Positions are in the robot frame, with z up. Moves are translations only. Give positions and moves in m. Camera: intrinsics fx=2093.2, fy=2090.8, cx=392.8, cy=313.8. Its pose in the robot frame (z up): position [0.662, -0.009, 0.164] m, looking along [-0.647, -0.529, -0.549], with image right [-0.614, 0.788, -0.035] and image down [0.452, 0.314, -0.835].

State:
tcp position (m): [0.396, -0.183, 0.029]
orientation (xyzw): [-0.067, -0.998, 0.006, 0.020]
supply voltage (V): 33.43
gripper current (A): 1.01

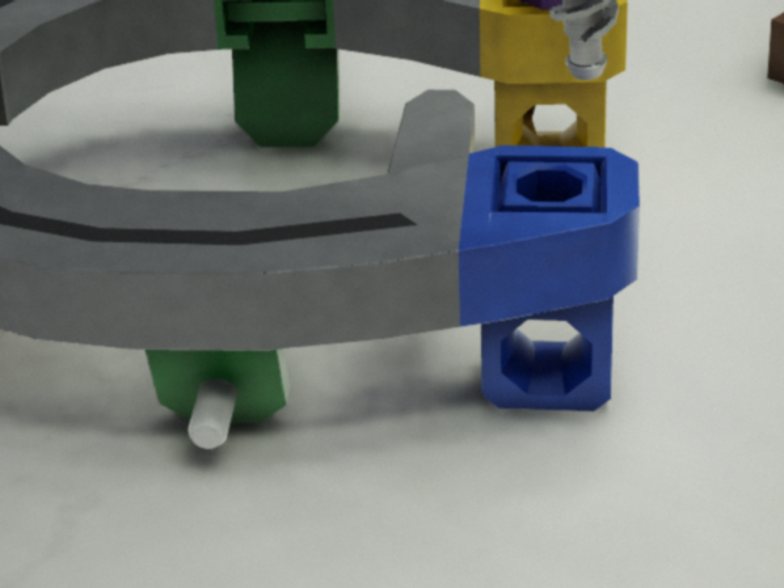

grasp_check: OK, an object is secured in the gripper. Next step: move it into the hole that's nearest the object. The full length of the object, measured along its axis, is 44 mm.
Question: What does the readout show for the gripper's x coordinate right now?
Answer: 0.396

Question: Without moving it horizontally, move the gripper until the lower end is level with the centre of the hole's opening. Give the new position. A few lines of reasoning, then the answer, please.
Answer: Now at [0.396, -0.183, 0.029]
Move by [0.000, 0.000, -0.025]
x: 0.396 + 0.000 = 0.396
y: -0.183 + 0.000 = -0.183
z: 0.029 - 0.025 = 0.004
So: [0.396, -0.183, 0.004]
